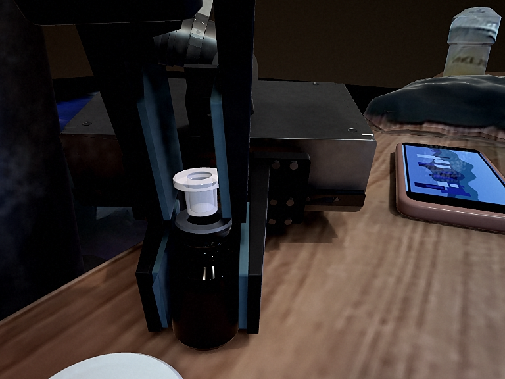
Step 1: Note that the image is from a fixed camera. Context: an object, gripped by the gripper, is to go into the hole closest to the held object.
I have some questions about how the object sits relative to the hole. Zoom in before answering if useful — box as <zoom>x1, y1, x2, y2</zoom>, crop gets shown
<zoom>140, 140, 240, 240</zoom>
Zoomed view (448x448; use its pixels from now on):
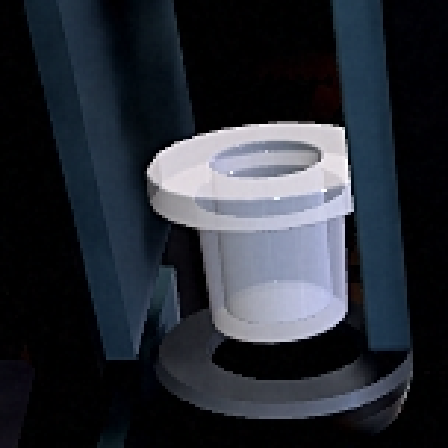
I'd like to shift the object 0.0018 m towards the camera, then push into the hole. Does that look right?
No. Tilt the object's rear end 3° right, pivoting on its lower end. Then make that move, and slide it straight in.
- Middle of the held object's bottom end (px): x=280, y=314
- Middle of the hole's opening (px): x=285, y=345
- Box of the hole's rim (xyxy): [210, 314, 359, 379]
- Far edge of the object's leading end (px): x=279, y=288
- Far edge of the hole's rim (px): x=284, y=313
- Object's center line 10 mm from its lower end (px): x=268, y=189
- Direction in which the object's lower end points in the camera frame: [0.03, 0.93, 0.36]
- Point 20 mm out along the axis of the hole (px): x=279, y=86
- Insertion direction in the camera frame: [-0.03, 0.93, 0.37]
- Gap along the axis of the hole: 0.0017 m
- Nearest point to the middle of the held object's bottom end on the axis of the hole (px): x=285, y=324
